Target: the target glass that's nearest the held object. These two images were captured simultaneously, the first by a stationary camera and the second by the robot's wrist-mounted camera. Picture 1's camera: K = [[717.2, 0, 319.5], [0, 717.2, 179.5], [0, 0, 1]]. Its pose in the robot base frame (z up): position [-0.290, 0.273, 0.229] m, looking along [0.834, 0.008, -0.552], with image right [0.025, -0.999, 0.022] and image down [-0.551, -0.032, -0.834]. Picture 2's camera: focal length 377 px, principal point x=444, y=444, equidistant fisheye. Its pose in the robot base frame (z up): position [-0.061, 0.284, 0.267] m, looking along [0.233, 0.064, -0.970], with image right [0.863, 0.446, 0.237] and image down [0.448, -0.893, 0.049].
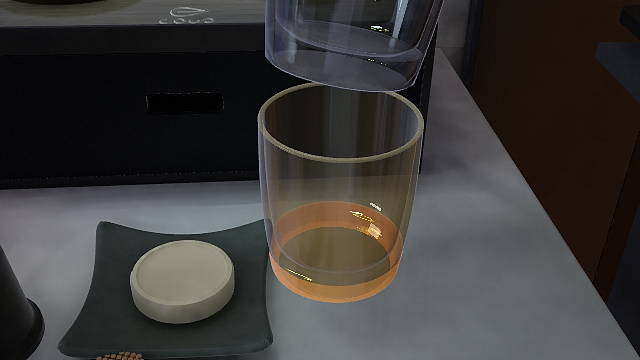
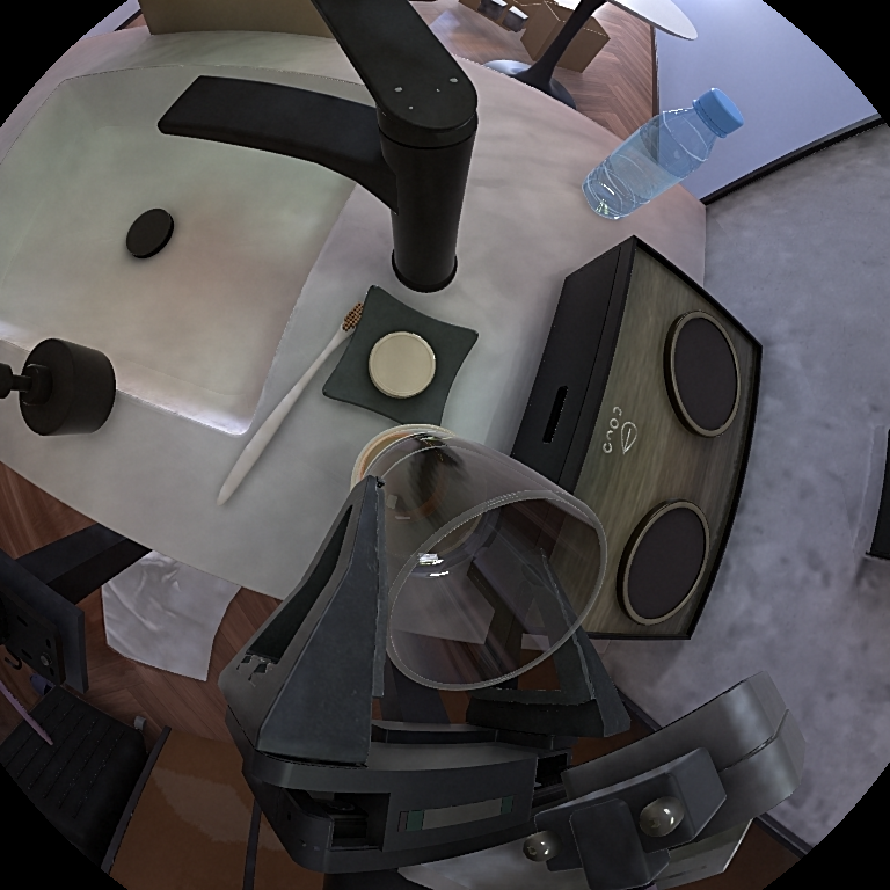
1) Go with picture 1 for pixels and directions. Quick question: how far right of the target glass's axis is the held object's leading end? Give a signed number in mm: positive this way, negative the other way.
-1.5

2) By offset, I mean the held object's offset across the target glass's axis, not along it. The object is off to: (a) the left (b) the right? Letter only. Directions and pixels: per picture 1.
a

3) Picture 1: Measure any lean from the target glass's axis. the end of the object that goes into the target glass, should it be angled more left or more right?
right

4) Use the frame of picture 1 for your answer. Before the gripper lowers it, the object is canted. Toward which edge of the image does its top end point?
Right

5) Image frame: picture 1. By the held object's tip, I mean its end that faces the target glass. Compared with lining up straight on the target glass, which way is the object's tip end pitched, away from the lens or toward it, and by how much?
Toward the lens, 12°

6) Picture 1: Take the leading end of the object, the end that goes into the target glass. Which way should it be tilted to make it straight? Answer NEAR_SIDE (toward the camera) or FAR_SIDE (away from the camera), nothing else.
FAR_SIDE

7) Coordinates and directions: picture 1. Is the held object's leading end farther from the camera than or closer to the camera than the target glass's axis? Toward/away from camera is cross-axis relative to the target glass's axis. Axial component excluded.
closer

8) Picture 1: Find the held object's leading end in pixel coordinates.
x=339, y=70

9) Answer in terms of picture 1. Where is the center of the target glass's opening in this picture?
x=341, y=116

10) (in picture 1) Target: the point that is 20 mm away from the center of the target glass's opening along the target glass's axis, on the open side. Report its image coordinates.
x=342, y=74

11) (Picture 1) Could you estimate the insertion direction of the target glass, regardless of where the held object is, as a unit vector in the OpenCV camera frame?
[-0.02, 0.83, 0.55]

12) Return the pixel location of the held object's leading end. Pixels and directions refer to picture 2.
x=425, y=498

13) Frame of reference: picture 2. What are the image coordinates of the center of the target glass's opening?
x=420, y=494

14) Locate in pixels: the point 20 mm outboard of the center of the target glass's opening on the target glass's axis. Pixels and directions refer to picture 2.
x=428, y=502

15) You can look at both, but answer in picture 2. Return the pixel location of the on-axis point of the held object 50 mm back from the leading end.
x=469, y=556

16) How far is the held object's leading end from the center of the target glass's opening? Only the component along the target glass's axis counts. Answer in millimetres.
23.2 mm

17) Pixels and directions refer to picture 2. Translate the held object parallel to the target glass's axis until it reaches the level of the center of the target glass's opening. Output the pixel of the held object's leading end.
x=417, y=489

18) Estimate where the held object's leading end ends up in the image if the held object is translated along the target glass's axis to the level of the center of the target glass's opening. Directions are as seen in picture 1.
x=337, y=119

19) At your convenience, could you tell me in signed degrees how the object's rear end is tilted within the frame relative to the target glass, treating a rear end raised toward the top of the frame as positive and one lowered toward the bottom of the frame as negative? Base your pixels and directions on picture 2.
-13°

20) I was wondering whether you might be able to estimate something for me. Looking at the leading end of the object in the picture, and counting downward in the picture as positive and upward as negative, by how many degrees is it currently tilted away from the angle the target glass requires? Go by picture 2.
-13°
